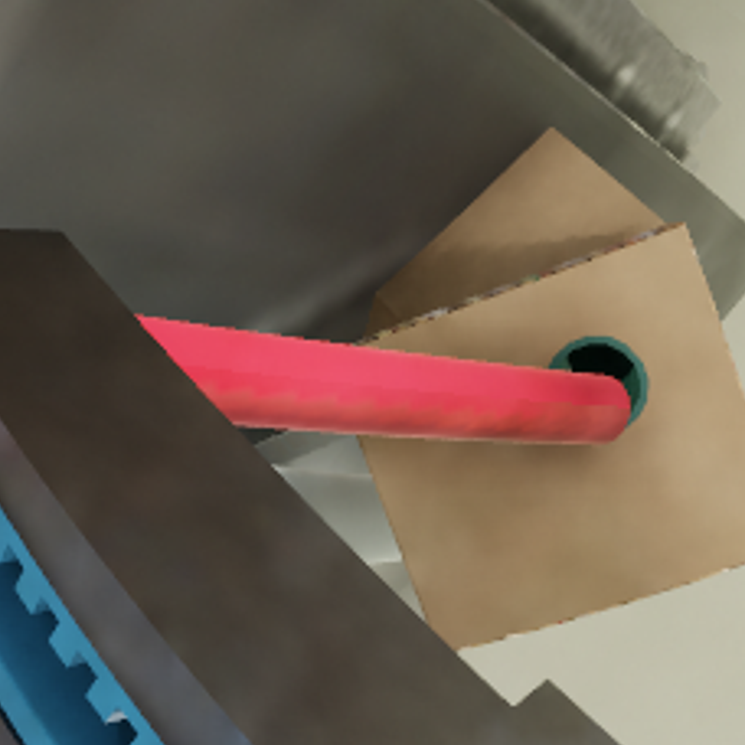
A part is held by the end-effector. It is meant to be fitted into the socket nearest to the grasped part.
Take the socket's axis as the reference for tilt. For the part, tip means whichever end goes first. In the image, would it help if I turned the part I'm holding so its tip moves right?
No
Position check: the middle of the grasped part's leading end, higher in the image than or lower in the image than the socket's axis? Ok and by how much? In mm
Lower, 2.6 mm
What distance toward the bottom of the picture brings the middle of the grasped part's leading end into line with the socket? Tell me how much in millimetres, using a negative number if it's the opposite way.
-2.6
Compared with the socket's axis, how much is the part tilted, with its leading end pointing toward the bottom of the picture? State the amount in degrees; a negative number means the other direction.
+11
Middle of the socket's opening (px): [596, 386]
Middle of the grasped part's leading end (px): [600, 409]
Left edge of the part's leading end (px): [571, 409]
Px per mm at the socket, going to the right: 6.8
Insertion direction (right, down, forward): [0.26, 0.00, 0.97]
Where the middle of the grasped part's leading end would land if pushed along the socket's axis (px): [601, 404]
